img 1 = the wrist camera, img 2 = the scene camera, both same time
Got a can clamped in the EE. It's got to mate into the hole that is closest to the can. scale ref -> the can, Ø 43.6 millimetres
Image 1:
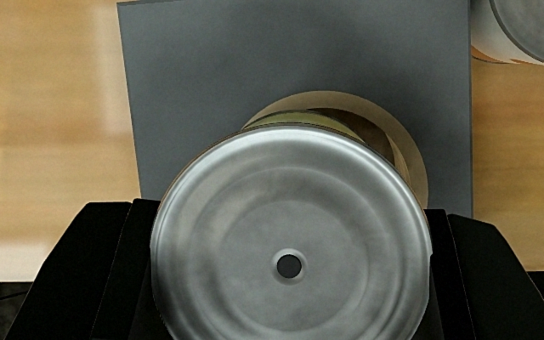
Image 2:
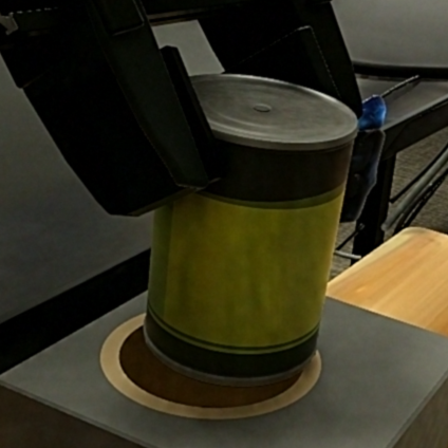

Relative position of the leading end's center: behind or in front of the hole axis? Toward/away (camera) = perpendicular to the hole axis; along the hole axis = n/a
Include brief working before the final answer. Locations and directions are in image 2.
Image 2: leading end at (231, 336), hole at (213, 355)
Image 1: leading end at (297, 195), hole at (322, 195)
Let g be the gap along the axis, d the offset away from image 2's camera, and s the offset to the right in image 2
s ≈ 4.2 mm
In image 2 it looks 5.0 mm out along the axis: 0.85 g + 0.52 d - 0.01 s = 5.0
In image 1 it looks -6.3 mm across the axis (right is positive): -0.84 d - 0.54 s = -6.3
Solving: g = 3.0 mm, d = 4.8 mm
=> behind

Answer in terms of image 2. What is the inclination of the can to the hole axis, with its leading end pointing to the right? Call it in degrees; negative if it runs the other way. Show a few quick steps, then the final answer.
Leading end at (231, 336)
50 mm back along its center line: (256, 151)
If it were straight, that would be at (246, 146)
The difference has a component of 10.2 px to the right
At about 4.46 px/mm, that's 10.2 / 4.46 = 2.3 mm
Its back end leans asin(2.3 / 50) = 3° that way, so its leading end points to the left
=> -3

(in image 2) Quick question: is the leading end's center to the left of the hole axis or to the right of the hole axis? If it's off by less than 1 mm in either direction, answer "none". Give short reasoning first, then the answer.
Leading end at (231, 336), hole at (213, 355)
Gap along the axis ≈ 3.0 mm
Pushed straight in, it lands at (230, 346)
Its miss has a component of 16.9 px to the right
Scale that way ≈ 4.04 px/mm
Offset = 16.9 / 4.04 = 4.2 mm
=> right
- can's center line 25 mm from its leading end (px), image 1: (294, 216)
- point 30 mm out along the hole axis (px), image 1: (323, 230)
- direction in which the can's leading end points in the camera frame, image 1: [0.06, -0.14, 0.99]
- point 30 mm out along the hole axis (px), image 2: (220, 245)
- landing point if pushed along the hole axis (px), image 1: (297, 192)
